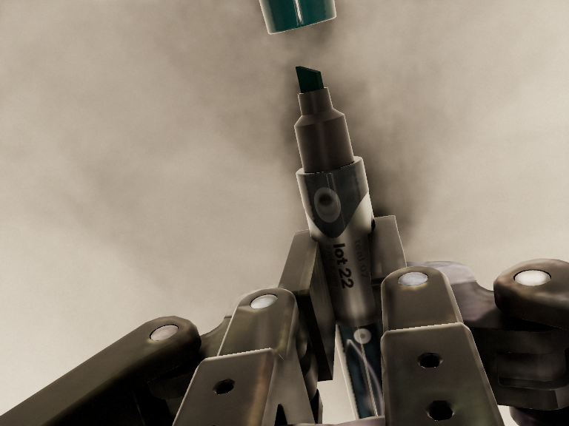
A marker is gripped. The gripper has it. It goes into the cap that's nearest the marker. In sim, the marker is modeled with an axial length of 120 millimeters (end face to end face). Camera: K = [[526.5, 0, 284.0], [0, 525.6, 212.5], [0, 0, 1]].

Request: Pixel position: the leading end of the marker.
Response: x=303, y=64
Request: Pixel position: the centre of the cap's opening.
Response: x=302, y=26
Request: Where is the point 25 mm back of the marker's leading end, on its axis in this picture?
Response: x=326, y=168
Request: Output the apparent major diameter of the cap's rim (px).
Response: 58
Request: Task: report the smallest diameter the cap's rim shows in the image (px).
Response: 2
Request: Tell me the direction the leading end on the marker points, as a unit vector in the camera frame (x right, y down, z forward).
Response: [-0.23, -0.94, -0.24]
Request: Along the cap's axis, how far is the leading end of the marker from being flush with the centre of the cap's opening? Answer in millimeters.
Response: 8.2 mm
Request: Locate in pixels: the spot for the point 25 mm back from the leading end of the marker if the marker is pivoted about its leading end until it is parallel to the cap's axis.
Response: x=326, y=166
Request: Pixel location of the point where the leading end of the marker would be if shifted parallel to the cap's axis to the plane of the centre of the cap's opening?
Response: x=295, y=28
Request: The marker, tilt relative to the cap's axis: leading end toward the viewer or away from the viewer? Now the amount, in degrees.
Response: 6° away
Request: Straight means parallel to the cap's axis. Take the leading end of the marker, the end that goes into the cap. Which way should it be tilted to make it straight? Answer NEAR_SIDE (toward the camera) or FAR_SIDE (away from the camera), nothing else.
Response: NEAR_SIDE
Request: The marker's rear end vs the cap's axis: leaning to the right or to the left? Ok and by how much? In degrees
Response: 0°
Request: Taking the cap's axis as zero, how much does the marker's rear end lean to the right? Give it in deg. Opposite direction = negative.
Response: 0
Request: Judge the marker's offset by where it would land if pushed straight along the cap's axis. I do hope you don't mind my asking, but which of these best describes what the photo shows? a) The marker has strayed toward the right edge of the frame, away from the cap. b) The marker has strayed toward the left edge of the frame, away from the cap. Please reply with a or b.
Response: b
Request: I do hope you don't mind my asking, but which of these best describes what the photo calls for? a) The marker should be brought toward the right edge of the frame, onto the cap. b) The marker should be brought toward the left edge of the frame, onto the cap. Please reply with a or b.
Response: a
